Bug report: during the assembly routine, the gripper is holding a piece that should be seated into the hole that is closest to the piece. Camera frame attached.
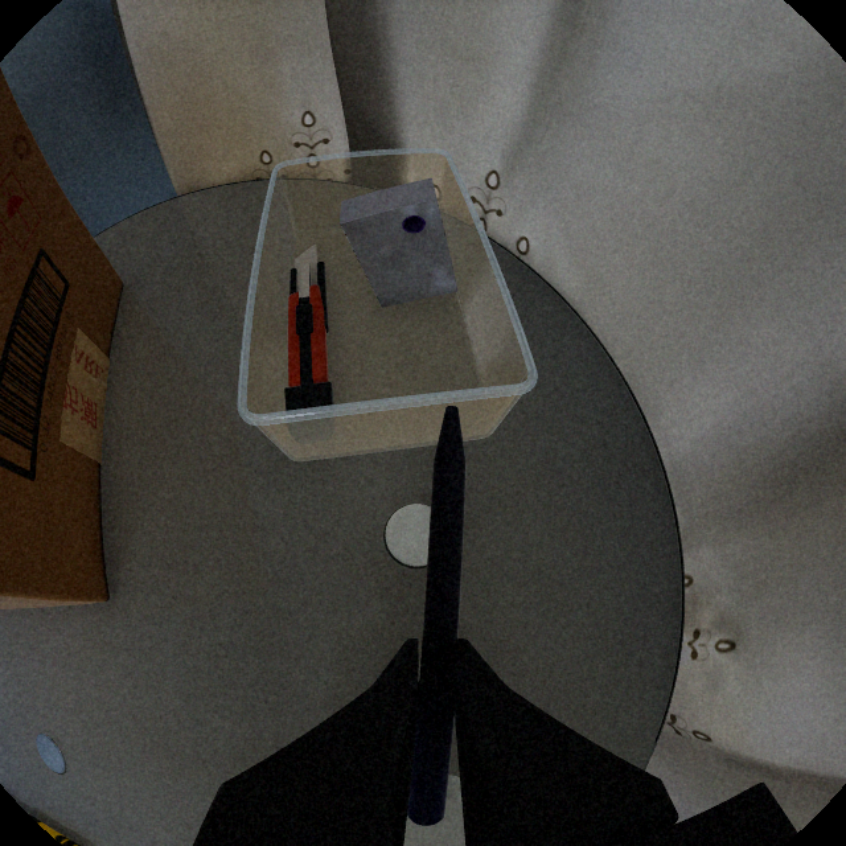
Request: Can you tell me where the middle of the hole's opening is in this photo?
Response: [413, 224]
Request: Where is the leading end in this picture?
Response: [452, 405]
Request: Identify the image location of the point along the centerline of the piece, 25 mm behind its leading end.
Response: [448, 482]
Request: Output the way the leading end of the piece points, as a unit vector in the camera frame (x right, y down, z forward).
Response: [0.06, -0.93, 0.36]
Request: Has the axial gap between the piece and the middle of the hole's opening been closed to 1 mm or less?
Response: no
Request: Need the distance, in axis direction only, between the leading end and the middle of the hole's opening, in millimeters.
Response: 88.6
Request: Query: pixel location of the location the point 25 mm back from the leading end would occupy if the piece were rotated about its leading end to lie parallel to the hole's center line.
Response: [462, 481]
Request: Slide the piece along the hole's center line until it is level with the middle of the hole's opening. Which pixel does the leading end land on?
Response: [424, 227]
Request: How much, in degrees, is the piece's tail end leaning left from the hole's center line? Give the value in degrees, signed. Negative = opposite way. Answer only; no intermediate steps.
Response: 9
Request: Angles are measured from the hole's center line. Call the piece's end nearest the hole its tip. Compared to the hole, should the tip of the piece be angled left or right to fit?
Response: Left.
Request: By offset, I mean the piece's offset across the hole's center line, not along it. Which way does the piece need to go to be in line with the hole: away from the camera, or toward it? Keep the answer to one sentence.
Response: It needs to go toward the camera.
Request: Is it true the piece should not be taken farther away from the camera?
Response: Yes
